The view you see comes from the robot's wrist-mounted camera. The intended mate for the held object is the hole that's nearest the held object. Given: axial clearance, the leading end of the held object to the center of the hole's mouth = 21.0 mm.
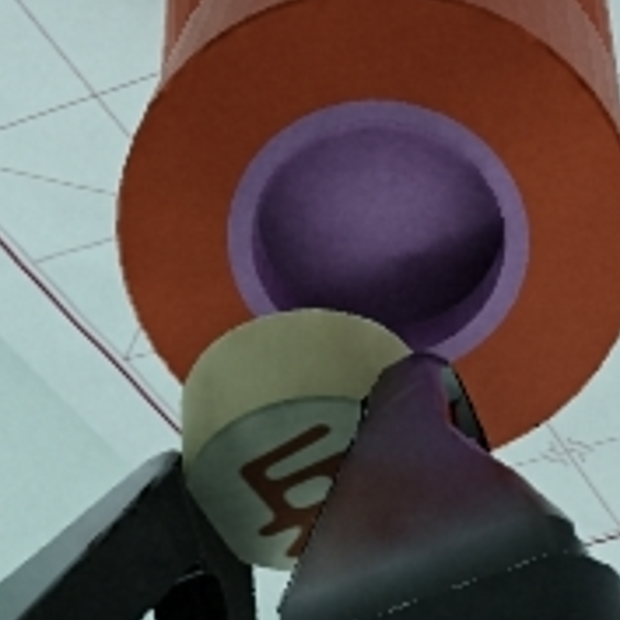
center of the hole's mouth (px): (377, 242)
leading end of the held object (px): (303, 396)
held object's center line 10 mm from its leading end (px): (311, 470)
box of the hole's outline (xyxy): [250, 123, 505, 357]
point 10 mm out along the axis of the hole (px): (373, 280)
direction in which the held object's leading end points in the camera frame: [-0.09, -0.61, 0.79]
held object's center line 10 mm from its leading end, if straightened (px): (295, 445)
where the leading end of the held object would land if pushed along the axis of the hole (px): (318, 306)
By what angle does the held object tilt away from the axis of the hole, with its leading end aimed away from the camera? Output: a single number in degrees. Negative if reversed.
-16
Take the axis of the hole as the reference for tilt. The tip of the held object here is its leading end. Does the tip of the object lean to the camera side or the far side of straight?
It leans to the camera side, by 16°.
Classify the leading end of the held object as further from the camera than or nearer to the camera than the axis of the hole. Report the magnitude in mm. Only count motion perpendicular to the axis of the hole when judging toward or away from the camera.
further, 8.6 mm
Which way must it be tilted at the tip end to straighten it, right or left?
right
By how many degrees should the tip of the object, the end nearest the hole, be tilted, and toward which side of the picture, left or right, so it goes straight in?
11° to the right
